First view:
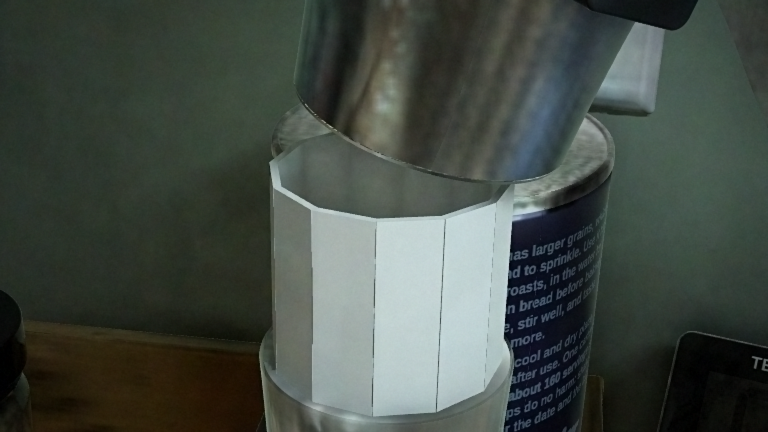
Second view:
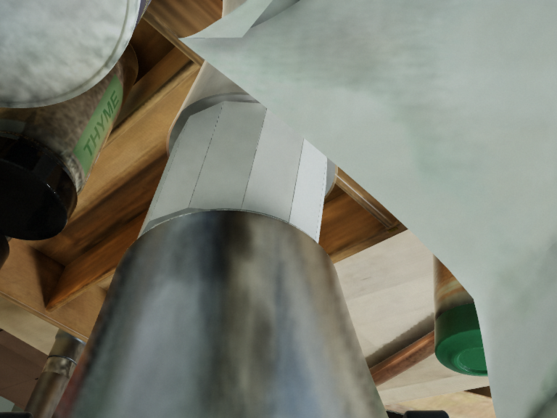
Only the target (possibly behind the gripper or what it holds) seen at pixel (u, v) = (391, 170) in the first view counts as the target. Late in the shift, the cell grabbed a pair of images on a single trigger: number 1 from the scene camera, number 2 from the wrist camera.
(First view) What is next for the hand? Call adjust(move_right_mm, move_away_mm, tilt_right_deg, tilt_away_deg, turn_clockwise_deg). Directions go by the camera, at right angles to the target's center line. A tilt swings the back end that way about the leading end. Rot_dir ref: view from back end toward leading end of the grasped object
adjust(-6.3, -0.7, -14, 3, 0)
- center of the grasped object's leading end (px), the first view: [429, 113]
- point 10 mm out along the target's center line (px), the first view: [392, 116]
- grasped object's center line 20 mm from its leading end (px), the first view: [463, 5]
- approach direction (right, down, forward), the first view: [-0.02, 0.91, 0.42]
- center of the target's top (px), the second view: [223, 269]
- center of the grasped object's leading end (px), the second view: [227, 294]
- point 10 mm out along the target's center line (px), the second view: [214, 305]
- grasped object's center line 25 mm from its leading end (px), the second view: [224, 393]
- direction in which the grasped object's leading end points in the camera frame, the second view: [-0.04, -0.62, 0.78]
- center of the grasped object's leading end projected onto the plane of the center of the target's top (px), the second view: [236, 257]
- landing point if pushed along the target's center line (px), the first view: [427, 169]
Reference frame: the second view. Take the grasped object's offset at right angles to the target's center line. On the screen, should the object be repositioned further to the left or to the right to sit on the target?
It should be repositioned further to the left.
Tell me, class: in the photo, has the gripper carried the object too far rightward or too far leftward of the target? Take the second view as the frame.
It has carried it too far rightward.
